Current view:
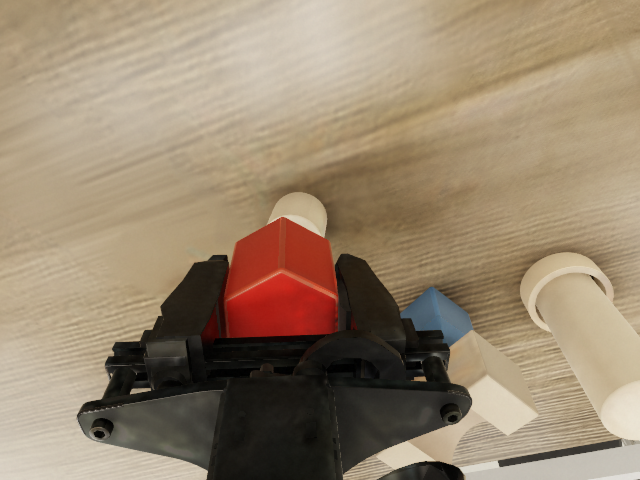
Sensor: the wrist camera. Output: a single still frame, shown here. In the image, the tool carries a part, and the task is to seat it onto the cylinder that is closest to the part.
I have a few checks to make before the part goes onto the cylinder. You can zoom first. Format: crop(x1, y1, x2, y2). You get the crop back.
crop(170, 190, 380, 400)
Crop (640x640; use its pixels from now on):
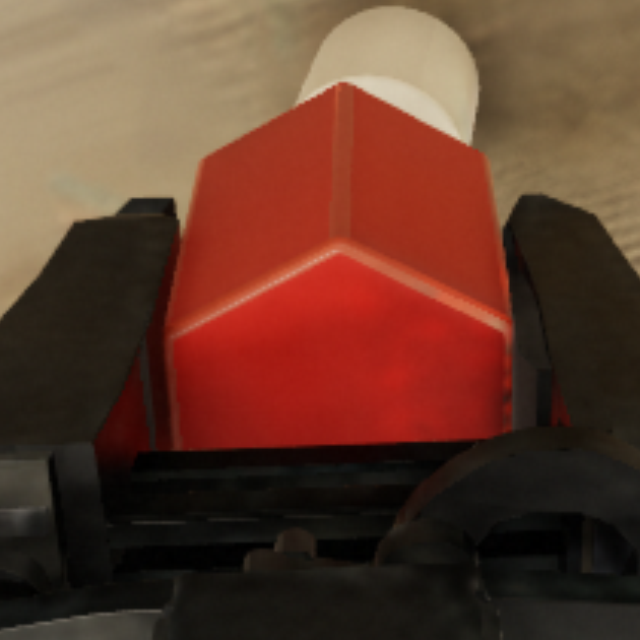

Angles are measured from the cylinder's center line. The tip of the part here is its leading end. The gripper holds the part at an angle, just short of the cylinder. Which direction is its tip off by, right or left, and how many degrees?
Left, 8 degrees

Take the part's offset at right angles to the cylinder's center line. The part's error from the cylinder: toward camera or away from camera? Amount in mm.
Toward camera, 4 mm.

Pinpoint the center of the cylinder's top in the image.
(372, 162)

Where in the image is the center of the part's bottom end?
(347, 227)

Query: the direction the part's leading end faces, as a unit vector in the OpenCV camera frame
[-0.06, -0.47, 0.88]

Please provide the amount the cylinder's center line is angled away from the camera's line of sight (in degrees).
28°

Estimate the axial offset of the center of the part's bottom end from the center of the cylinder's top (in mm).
27 mm

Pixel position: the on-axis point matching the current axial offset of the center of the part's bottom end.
(345, 252)

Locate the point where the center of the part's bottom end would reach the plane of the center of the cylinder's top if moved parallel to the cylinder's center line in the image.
(374, 139)
